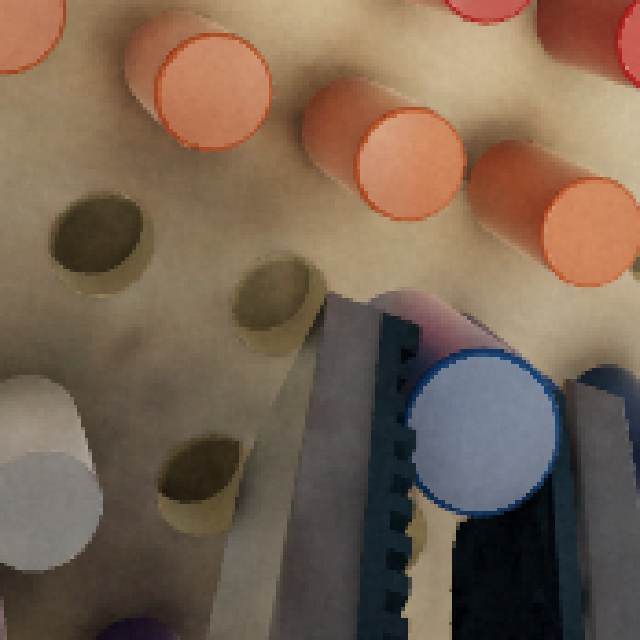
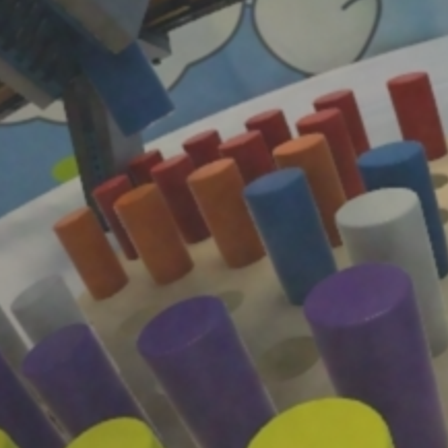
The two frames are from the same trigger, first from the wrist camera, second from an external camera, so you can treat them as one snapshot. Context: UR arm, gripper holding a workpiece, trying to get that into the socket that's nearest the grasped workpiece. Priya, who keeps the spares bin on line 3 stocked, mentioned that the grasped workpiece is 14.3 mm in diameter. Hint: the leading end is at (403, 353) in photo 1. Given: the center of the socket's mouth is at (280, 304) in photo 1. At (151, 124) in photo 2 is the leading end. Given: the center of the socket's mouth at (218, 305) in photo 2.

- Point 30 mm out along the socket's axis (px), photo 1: (334, 370)
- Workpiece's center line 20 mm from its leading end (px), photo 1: (437, 388)
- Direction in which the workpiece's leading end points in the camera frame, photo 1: [-0.16, 0.10, 0.98]
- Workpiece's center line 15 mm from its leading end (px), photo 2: (120, 72)
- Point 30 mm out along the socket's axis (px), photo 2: (169, 204)
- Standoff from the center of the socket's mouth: 48.5 mm
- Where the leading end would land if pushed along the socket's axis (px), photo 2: (228, 289)
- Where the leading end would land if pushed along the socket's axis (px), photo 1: (303, 251)
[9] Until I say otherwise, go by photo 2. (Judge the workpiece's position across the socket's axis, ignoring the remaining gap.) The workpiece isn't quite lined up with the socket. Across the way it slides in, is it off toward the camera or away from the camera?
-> away
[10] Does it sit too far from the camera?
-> Yes.
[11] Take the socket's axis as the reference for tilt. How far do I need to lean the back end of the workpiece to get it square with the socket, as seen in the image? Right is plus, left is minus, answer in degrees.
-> 6°
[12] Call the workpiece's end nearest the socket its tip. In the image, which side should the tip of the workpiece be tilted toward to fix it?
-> Left
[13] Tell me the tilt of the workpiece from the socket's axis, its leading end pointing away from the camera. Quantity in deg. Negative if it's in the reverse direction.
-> -8
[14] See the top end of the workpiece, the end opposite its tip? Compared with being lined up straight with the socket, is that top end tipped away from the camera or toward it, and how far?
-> Away from the camera, 8 degrees.
